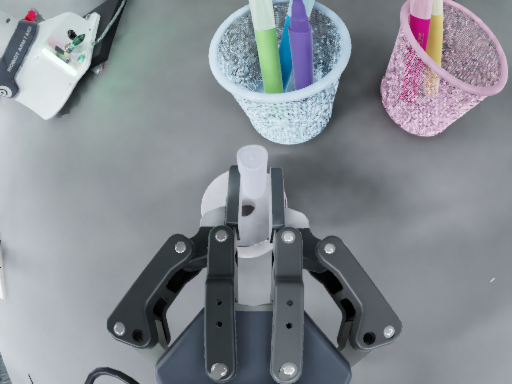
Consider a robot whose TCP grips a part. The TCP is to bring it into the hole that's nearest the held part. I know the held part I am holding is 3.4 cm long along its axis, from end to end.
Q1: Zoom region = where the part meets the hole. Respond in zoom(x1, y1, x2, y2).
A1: zoom(190, 130, 300, 240)
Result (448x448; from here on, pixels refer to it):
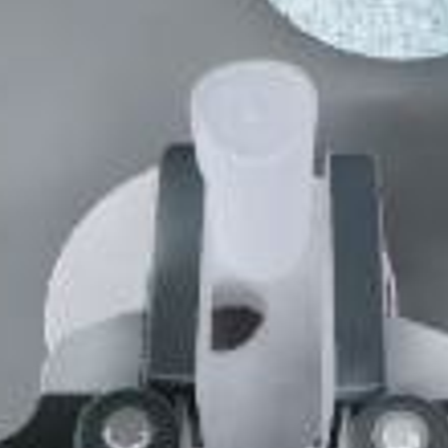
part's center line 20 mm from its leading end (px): (256, 166)
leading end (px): (258, 233)
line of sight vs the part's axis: 27°
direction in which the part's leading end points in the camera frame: [0.01, 0.43, 0.90]
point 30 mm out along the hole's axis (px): (201, 216)
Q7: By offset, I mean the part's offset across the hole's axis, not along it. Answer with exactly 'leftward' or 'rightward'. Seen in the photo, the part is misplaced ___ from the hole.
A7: rightward
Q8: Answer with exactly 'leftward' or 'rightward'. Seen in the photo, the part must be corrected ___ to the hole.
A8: leftward
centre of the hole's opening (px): (218, 302)
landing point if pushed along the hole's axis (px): (264, 290)
